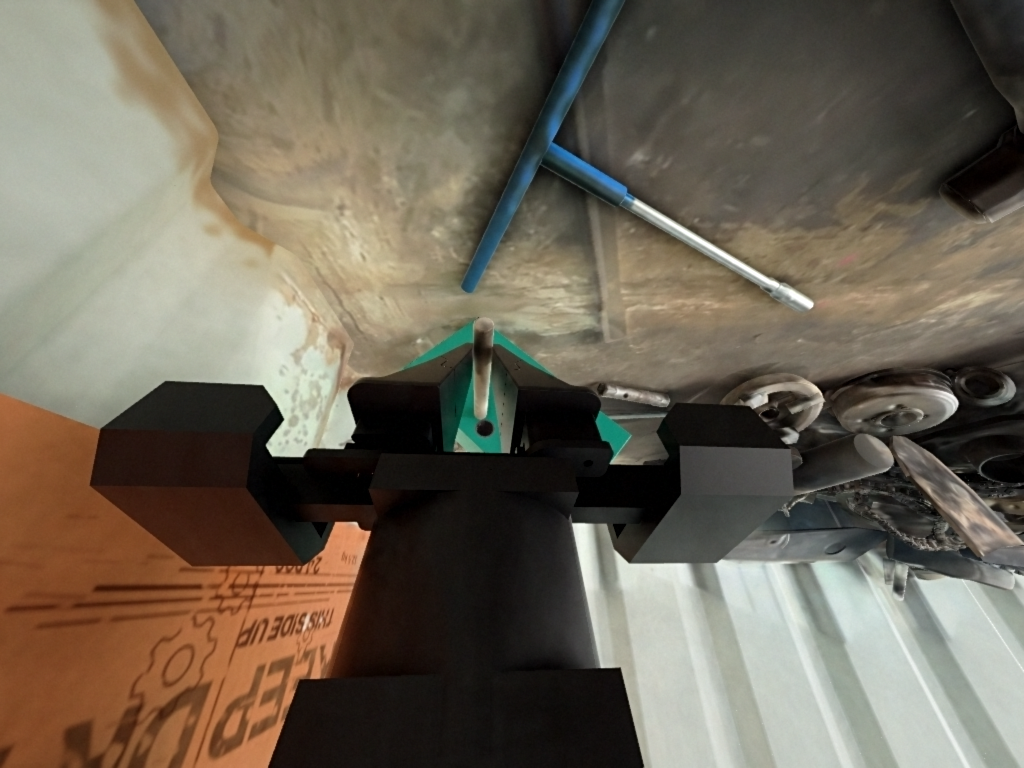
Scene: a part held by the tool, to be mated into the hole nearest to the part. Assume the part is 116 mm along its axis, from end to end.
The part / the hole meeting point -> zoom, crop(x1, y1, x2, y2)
crop(430, 360, 530, 460)
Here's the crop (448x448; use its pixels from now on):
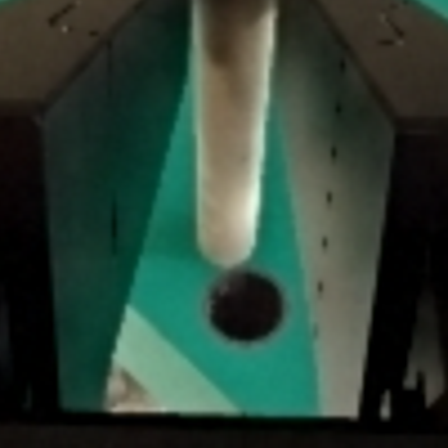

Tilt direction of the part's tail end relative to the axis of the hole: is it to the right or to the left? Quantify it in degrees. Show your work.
Leading end at (226, 242)
50 mm back along its center line: (230, 116)
If it were straight, that would be at (232, 90)
The difference has a component of 0.2 px to the left
At about 6.76 px/mm, that's 0.2 / 6.76 = 0.0 mm
Its tail end leans asin(0.0 / 50) = 0° that way
Answer: 0°

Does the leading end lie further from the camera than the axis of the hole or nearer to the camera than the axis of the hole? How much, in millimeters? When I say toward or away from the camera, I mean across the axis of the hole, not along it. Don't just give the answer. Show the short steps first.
Leading end at (226, 242), hole at (245, 306)
Gap along the axis ≈ 5.6 mm
Pushed straight in, it lands at (225, 256)
Its miss has a component of 49.1 px further from the camera
Scale that way ≈ 5.03 px/mm
Offset = 49.1 / 5.03 = 9.8 mm
Answer: 9.8 mm further

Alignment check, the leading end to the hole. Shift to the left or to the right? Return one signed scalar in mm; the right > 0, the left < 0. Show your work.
Leading end at (226, 242), hole at (245, 306)
Gap along the axis ≈ 5.6 mm
Pushed straight in, it lands at (225, 256)
Its miss has a component of 22.9 px to the left
Scale that way ≈ 5.54 px/mm
Offset = 22.9 / 5.54 = 4.1 mm
Answer: +4.1

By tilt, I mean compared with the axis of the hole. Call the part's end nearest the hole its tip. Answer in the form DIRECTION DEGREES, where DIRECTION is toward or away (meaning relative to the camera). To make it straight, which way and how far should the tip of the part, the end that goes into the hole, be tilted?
toward 5

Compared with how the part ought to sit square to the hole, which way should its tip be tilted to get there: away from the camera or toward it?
Toward it
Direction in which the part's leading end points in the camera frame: [-0.10, 0.46, 0.88]
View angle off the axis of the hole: 24°
